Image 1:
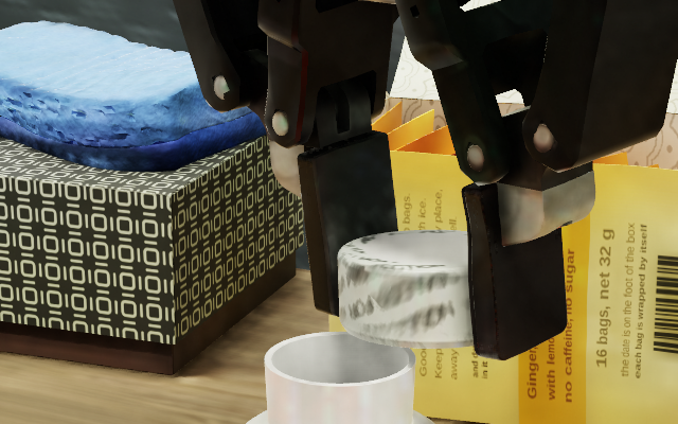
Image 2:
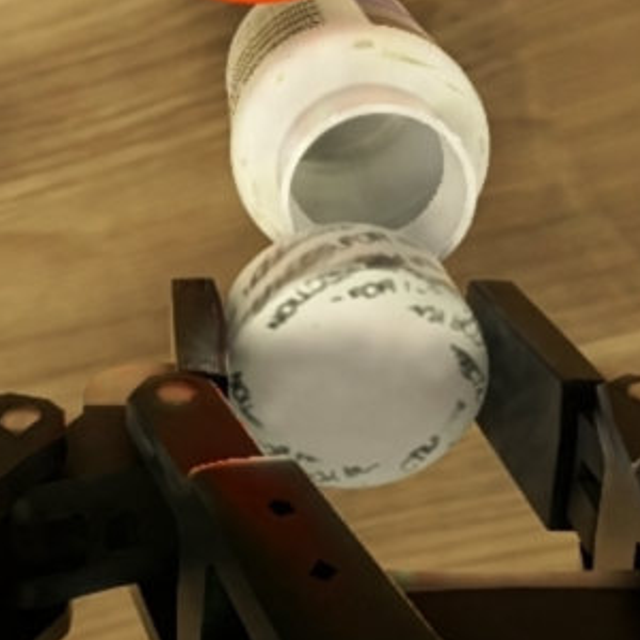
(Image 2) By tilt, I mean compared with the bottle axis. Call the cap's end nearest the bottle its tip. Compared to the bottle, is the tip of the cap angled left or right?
Left.
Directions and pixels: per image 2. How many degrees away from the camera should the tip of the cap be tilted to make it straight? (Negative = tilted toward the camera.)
4°
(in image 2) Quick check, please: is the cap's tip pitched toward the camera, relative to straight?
Yes
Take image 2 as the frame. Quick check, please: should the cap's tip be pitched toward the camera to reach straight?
No
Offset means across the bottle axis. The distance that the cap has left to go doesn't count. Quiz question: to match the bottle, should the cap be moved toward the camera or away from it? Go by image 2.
Toward it
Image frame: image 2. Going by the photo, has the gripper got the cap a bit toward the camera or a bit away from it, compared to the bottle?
A bit away from the camera, 18.2 mm.
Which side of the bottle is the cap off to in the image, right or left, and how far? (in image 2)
Left, 12.2 mm
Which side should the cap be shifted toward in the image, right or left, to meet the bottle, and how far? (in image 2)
Right, 12.2 mm
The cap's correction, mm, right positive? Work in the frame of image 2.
12.2 mm
